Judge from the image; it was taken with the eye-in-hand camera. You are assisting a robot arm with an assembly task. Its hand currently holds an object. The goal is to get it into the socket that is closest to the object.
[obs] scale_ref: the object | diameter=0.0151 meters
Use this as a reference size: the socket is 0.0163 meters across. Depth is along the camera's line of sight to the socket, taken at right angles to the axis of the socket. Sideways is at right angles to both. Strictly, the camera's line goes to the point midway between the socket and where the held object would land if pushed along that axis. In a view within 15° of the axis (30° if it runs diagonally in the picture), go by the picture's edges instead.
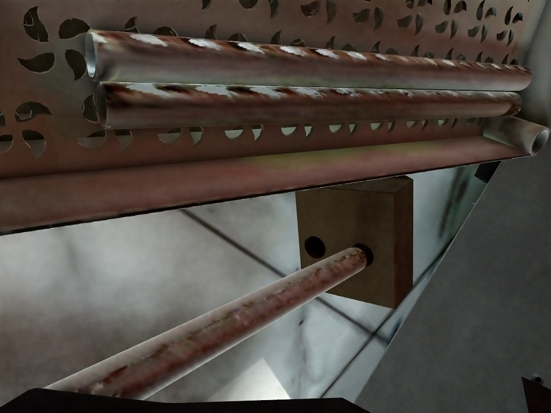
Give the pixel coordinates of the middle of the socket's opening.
(361, 255)
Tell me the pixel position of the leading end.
(355, 259)
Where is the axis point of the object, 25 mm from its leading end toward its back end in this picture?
(336, 268)
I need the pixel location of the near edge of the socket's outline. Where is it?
(369, 248)
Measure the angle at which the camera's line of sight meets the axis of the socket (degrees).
34°
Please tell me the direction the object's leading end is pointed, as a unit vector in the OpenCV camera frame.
[0.56, -0.12, 0.82]
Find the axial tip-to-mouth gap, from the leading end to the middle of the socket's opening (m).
0.013 m
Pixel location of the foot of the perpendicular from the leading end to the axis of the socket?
(352, 263)
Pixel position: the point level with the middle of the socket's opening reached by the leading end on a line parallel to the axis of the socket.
(363, 251)
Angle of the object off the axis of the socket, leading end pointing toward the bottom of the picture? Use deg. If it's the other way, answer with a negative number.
6
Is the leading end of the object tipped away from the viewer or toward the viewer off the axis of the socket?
Away
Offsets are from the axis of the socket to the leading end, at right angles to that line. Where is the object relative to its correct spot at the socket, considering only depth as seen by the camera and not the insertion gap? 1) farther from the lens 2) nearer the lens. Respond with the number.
2
